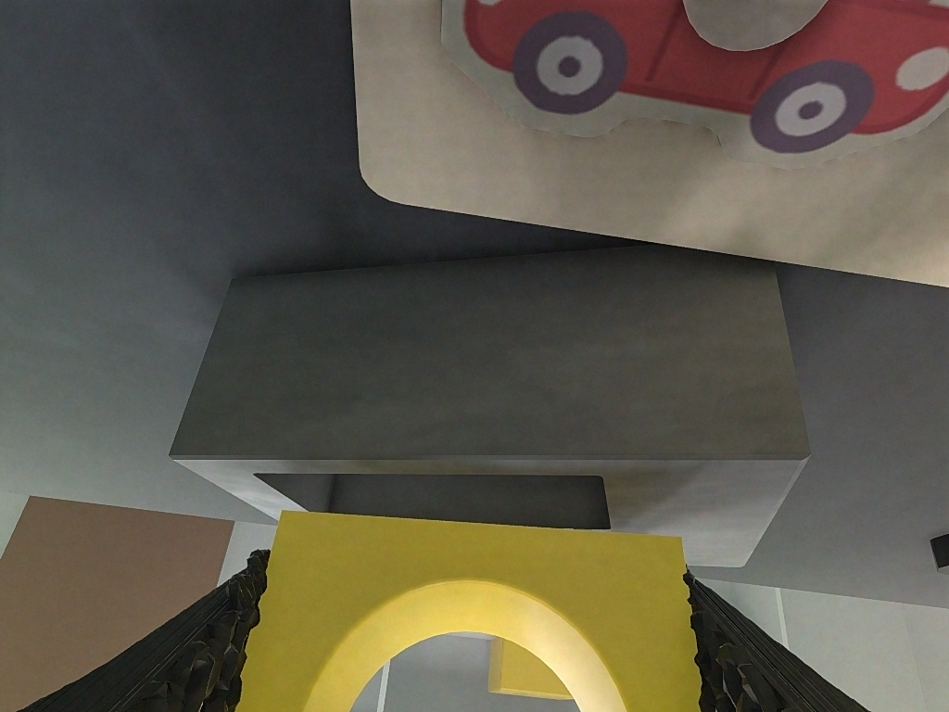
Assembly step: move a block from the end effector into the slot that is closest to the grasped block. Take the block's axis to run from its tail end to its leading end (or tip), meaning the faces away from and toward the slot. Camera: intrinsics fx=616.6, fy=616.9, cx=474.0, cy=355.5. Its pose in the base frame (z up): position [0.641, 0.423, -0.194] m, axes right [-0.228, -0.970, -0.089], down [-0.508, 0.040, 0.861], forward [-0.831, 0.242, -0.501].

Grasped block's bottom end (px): (478, 554)
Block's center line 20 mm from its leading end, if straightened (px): (466, 695)

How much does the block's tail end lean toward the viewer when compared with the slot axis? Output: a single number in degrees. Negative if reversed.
7

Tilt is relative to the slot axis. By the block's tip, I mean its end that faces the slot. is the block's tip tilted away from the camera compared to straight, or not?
yes
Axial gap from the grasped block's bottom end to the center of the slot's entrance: 9.5 mm

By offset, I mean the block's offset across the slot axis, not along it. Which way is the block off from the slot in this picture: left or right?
right

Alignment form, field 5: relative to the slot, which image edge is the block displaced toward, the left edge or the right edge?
Right edge

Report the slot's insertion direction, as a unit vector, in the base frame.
[0.00, 0.00, -1.00]

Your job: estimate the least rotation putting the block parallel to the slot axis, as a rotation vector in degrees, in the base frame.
[-3, -6, 0]

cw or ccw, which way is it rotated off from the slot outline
cw

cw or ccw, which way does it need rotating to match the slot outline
ccw
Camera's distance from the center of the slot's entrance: 11.3 cm

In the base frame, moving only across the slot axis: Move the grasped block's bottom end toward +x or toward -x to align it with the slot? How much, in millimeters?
-x, 3.5 mm
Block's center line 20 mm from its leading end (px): (469, 693)
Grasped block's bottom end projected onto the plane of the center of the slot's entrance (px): (483, 497)
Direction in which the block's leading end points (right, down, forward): [0.06, -0.80, 0.60]
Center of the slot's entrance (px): (439, 502)

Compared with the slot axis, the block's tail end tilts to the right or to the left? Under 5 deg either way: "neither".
neither

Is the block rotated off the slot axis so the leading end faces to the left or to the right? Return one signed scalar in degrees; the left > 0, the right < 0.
1
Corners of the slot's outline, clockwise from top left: (250, 473), (602, 475), (611, 529), (324, 522)

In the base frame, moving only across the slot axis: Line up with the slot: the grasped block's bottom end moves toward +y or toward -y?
+y

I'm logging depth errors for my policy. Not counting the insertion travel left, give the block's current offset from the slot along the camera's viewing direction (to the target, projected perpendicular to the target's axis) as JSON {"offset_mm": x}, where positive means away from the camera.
{"offset_mm": -5.8}

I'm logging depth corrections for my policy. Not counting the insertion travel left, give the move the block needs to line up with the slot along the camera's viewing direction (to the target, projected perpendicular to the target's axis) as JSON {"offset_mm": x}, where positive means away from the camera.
{"offset_mm": 5.8}
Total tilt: 7 deg
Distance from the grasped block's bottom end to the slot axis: 9.5 mm
